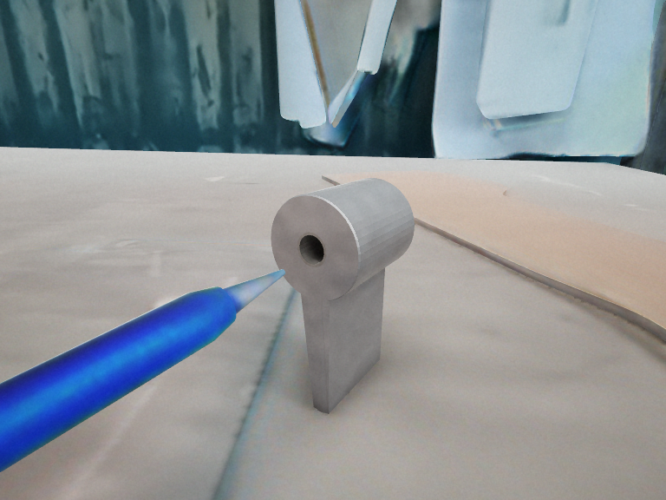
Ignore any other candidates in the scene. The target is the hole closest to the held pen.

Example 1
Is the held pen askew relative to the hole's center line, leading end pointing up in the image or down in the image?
Up
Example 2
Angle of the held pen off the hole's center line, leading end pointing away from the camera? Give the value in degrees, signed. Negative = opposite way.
-7
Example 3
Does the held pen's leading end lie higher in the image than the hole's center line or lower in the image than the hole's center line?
Lower
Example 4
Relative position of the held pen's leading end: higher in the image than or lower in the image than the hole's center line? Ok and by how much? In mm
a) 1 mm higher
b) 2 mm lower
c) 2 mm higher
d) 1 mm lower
b
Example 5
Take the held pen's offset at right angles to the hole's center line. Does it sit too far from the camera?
Yes.
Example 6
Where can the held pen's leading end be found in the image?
[283, 271]
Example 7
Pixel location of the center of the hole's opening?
[311, 249]
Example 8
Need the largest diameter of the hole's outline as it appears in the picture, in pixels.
31 px
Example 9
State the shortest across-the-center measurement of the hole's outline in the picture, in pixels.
23 px
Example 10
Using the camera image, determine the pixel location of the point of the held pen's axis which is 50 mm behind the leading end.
[62, 392]
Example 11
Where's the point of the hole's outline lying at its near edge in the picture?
[322, 244]
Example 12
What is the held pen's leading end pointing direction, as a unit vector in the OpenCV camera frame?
[0.62, -0.35, 0.71]
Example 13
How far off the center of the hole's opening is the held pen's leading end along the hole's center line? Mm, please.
12 mm
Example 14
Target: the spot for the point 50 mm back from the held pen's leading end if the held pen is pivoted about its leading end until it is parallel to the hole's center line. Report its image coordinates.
[63, 377]
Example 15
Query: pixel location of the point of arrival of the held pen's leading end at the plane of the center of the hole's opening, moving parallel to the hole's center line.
[312, 257]
